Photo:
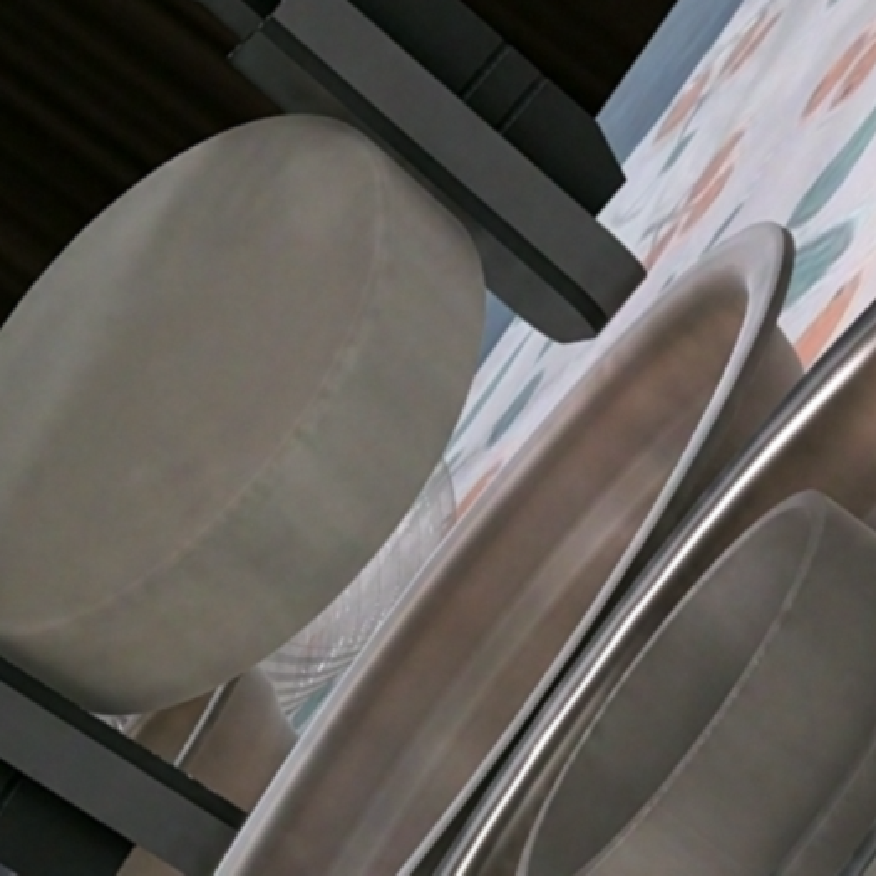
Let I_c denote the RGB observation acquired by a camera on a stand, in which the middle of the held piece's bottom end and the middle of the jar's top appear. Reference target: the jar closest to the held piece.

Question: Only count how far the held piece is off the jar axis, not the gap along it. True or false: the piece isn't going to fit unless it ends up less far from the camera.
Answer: False
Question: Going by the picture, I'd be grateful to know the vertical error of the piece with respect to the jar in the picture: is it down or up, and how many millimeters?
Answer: Down, 4 mm
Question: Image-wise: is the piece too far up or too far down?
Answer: Too far down
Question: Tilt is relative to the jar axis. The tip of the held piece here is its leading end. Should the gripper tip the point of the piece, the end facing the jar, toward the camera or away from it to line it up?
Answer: Toward the camera
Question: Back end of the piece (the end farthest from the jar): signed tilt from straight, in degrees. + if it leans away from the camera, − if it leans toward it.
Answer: -26°
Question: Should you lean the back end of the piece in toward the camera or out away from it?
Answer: away
